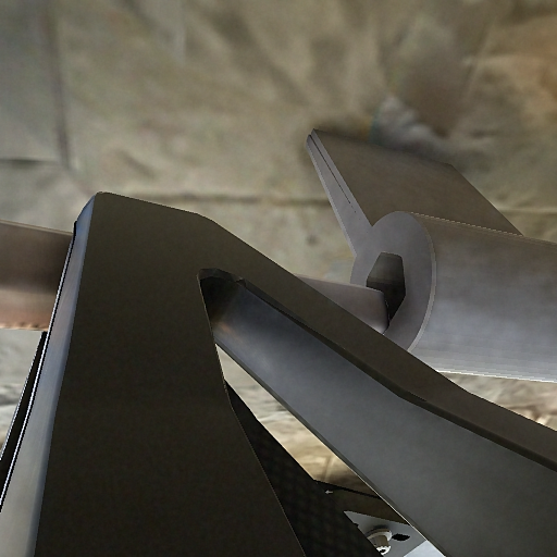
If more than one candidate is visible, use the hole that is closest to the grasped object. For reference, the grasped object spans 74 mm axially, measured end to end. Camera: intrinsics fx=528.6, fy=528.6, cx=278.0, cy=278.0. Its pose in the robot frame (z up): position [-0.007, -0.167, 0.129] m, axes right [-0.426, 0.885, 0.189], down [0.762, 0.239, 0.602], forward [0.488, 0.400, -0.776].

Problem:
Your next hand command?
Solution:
Swing the grasped object's back end 23° away from the viewer, pivoting on its leading end. Shift the grasped object 5.4 mm toward the top of the picture and 2.0 mm away from the viewer. Then guide it straight in.
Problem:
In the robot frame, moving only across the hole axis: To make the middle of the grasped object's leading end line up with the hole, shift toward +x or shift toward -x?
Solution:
-x
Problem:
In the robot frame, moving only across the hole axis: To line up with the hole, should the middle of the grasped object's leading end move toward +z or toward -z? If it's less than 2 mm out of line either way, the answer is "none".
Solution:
-z
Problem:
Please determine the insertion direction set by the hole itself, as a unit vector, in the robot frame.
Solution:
[-0.13, 0.99, 0.00]
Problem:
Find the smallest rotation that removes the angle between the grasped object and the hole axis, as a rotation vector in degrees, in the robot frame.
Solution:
[18, 2, 14]
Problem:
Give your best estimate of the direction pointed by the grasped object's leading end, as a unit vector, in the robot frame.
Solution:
[0.11, 0.94, -0.31]
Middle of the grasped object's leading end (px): (366, 316)
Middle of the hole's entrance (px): (384, 287)
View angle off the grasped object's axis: 38°
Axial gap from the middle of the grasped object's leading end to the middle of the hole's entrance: 3.8 mm
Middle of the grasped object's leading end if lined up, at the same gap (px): (365, 284)
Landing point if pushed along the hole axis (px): (386, 319)
